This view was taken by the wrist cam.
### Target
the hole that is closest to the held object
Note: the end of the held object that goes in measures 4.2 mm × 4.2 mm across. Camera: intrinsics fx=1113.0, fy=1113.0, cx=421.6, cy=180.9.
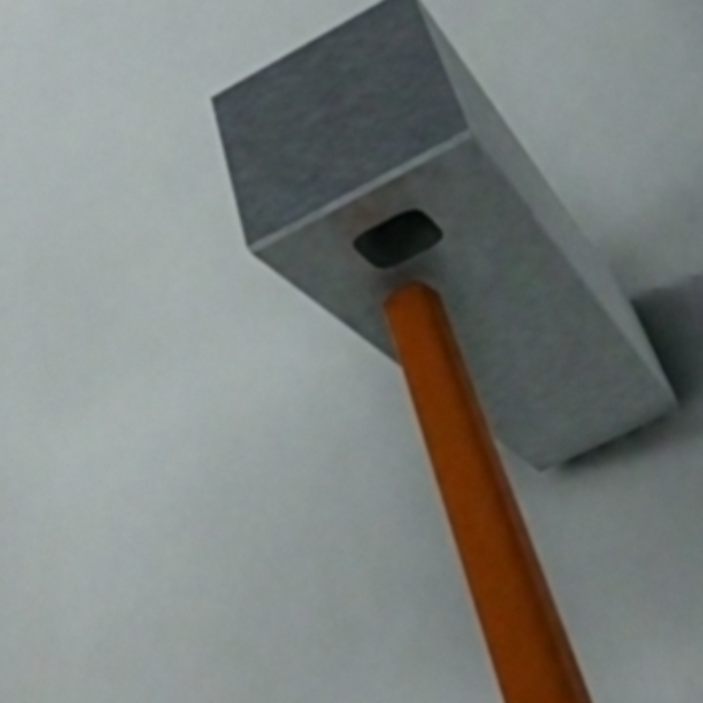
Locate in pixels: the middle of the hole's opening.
(398, 239)
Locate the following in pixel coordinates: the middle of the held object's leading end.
(409, 295)
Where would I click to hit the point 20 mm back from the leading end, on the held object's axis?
(491, 533)
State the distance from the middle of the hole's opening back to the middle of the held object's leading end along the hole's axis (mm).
1.2
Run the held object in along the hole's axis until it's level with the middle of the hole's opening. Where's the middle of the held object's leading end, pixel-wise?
(405, 282)
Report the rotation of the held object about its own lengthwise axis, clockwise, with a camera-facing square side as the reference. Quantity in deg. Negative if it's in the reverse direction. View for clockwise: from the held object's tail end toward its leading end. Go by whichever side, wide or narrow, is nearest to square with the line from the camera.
-23
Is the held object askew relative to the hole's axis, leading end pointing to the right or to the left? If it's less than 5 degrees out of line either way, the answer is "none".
none
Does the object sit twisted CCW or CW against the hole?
It sits twisted 7° CCW.
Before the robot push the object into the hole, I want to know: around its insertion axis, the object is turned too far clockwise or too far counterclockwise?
Too far counterclockwise
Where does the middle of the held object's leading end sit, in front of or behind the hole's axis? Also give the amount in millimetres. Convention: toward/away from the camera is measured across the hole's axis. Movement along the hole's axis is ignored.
6.2 mm behind
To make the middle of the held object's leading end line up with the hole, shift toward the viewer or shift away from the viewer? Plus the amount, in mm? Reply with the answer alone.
6.2 mm toward
